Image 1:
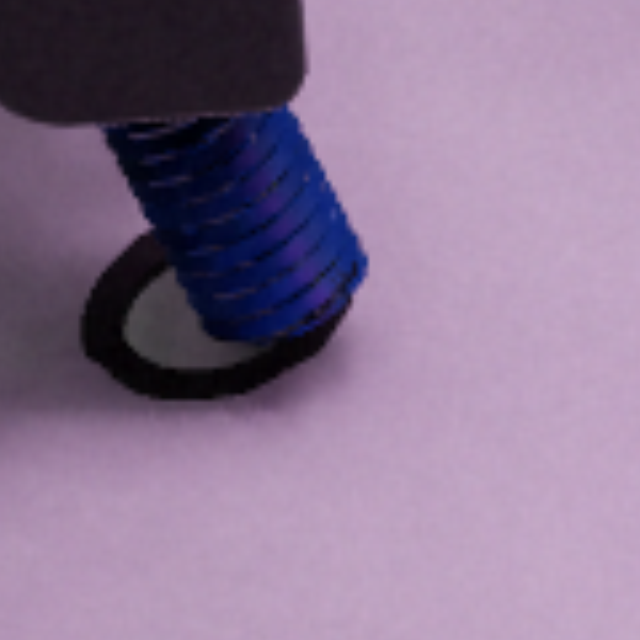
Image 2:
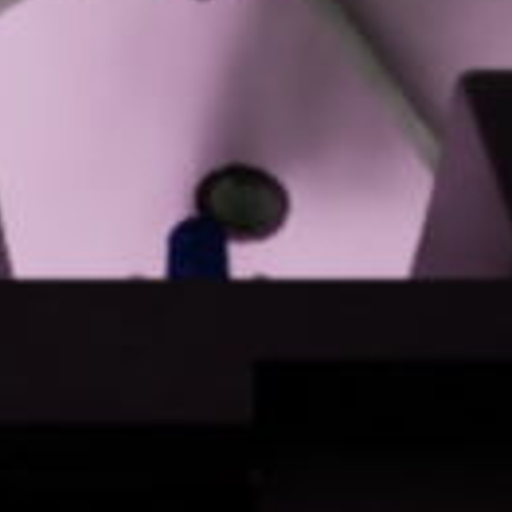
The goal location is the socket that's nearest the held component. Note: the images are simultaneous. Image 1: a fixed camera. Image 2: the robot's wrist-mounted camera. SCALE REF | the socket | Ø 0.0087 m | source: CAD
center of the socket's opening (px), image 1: (217,303)
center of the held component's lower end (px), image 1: (286,295)
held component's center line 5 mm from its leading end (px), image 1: (240,206)
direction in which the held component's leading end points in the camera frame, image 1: [0.41, 0.80, 0.44]
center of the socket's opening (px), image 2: (242,204)
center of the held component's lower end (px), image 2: (197,243)
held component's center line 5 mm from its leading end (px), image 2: (197,263)
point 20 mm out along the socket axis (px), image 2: (222,311)
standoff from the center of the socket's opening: 0.004 m
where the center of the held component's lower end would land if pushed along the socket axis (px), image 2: (202,223)
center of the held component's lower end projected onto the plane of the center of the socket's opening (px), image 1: (306,363)
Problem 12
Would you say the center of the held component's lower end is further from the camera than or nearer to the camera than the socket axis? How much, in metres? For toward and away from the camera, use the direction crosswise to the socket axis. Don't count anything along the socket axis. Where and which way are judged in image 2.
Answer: further, 0.004 m
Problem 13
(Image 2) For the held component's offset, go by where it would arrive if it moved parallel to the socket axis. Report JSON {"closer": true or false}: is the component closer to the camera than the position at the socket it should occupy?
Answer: {"closer": false}
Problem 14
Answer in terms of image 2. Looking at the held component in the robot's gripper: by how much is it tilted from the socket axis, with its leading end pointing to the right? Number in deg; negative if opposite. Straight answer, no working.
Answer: -7
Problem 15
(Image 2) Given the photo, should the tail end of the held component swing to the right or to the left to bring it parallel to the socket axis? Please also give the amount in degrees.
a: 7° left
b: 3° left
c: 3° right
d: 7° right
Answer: a
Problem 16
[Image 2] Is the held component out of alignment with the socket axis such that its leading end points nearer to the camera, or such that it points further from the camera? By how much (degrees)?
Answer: further, 12°
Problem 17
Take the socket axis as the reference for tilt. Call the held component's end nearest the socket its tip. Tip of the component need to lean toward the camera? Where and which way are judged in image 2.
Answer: Yes
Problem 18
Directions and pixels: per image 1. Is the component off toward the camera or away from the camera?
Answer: toward the camera
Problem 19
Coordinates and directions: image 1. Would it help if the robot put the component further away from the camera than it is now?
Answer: Yes
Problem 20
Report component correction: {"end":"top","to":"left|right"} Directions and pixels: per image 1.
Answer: {"end":"top","to":"right"}
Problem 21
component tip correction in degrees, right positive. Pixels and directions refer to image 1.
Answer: -10
